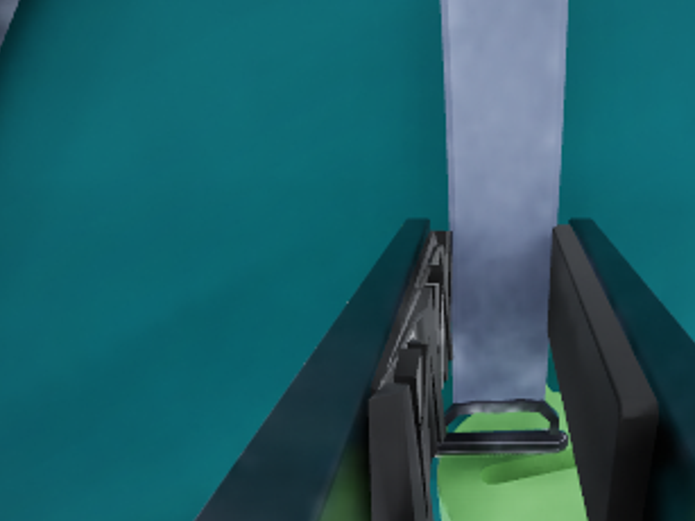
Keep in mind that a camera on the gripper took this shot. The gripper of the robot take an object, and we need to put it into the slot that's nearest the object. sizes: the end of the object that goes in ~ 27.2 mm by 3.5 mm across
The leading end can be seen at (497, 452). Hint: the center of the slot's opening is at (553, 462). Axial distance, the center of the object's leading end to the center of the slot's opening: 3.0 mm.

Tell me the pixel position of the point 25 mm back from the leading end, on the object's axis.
(491, 339)
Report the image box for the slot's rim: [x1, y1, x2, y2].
[481, 441, 622, 484]
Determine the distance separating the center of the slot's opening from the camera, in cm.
10.5 cm
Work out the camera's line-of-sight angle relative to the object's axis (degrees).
48
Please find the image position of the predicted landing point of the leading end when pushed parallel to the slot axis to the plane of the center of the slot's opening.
(498, 464)
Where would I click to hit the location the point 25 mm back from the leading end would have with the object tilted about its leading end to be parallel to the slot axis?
(491, 340)
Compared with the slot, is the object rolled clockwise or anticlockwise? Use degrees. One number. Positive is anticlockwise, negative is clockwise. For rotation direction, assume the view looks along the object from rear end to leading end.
-13
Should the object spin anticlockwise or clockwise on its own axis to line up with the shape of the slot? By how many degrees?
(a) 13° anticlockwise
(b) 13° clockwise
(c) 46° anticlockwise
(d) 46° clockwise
a
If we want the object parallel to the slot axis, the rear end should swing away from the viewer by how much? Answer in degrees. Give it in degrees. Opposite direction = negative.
-1
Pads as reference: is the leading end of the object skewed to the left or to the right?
right
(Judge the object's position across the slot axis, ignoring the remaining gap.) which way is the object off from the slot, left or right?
left
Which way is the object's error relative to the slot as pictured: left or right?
Left
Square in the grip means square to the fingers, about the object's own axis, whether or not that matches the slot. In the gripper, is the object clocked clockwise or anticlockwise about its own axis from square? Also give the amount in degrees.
1° clockwise
